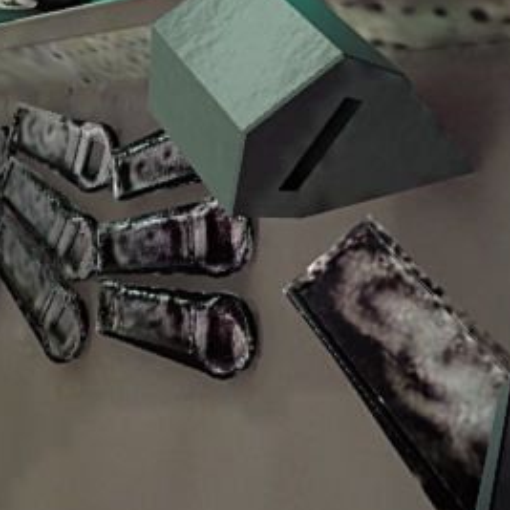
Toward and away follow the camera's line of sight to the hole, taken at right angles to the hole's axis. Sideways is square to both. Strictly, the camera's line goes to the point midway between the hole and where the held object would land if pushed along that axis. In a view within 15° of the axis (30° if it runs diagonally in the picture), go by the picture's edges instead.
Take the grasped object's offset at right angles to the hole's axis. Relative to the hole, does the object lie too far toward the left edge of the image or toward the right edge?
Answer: It lies too far toward the left edge.

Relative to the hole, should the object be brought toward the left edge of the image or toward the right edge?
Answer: It should be brought toward the right edge.

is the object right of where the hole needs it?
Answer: no

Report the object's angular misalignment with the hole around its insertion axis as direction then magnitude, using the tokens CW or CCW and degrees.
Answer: CW 25

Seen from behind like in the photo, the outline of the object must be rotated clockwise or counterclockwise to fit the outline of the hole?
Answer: counterclockwise

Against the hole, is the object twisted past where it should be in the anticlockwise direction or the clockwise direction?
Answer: clockwise
